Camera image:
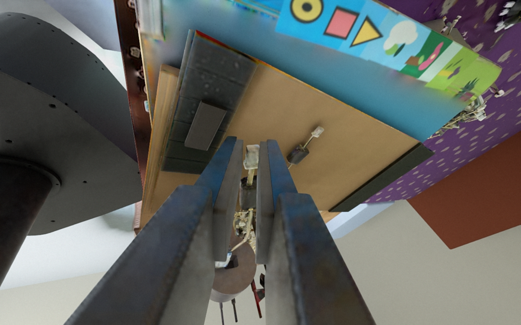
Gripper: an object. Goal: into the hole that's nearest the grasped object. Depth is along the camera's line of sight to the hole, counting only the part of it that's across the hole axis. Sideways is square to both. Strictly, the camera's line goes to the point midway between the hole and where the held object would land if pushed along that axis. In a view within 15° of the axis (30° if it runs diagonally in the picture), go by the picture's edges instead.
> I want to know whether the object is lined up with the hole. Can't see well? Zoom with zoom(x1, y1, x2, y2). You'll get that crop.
zoom(170, 220, 270, 320)
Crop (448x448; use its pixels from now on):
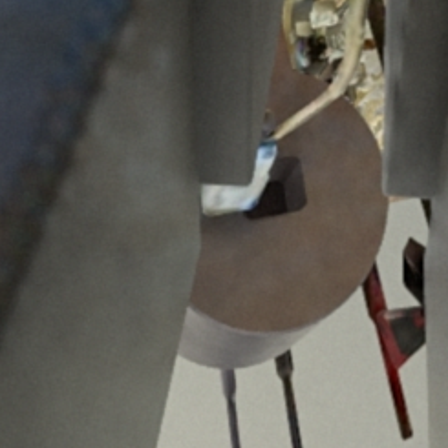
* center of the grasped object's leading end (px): (227, 191)
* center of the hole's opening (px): (272, 186)
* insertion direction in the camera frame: [-0.32, 0.67, 0.67]
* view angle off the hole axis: 19.5°
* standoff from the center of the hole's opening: 0.6 mm
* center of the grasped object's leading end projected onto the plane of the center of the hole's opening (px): (227, 192)

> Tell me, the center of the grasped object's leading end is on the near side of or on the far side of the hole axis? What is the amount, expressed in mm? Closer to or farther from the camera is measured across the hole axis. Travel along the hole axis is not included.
near side, 6.2 mm

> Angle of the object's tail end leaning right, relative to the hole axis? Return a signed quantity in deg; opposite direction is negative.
-5.0

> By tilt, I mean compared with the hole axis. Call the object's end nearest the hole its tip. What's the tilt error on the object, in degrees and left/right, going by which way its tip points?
5.0° right
